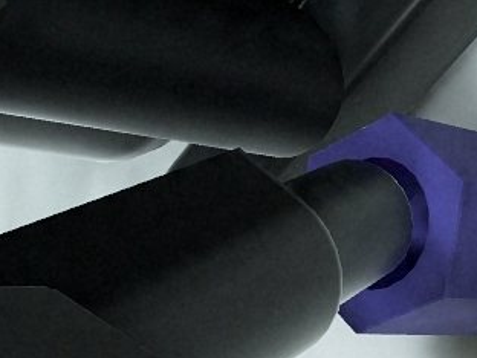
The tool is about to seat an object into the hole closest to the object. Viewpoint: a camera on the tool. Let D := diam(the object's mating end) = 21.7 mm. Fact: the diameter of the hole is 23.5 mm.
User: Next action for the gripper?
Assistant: Tilt the object's back end 16.6° up in the image and 11.6° away from the camera, pivoting on its leading end. Then push it straight in.
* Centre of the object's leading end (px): (358, 218)
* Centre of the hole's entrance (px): (372, 223)
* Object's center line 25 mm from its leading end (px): (288, 255)
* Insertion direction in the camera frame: [0.68, 0.06, 0.73]
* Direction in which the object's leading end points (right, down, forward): [0.53, -0.25, 0.81]
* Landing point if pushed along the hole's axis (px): (375, 220)
